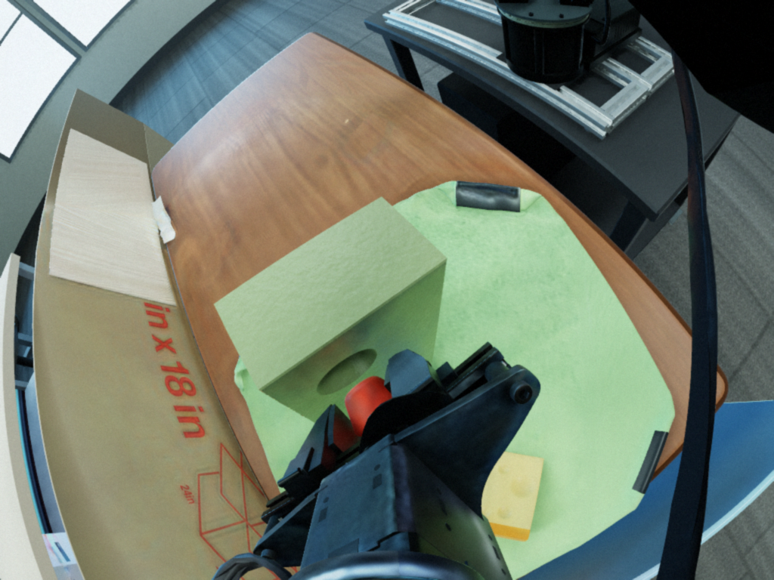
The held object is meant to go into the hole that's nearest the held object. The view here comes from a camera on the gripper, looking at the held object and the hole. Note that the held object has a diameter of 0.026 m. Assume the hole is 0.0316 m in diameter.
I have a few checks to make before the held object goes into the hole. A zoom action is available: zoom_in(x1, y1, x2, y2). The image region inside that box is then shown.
zoom_in(230, 260, 380, 410)
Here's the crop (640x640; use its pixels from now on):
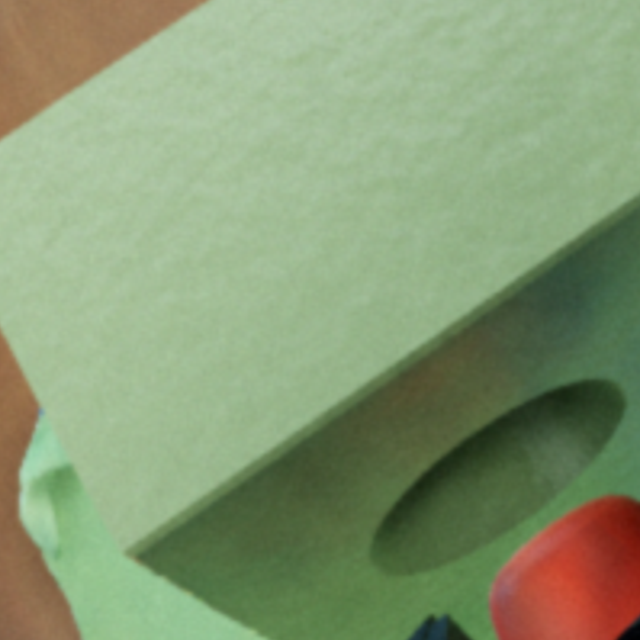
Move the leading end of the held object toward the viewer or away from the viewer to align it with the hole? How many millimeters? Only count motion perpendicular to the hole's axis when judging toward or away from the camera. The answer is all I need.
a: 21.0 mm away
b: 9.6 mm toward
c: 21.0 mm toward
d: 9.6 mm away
d
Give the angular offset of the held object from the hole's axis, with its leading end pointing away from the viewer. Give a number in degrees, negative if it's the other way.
-14
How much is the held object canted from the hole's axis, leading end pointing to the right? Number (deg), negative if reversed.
-1
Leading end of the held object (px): (543, 530)
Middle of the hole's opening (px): (501, 481)
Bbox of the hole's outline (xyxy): [369, 378, 626, 576]
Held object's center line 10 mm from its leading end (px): (609, 614)
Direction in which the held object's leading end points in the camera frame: [-0.62, -0.76, 0.20]
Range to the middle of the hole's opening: 15.8 cm
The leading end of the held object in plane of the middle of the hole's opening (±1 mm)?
No
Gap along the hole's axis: 9.7 mm
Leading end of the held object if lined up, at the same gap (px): (555, 555)
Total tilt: 14 deg
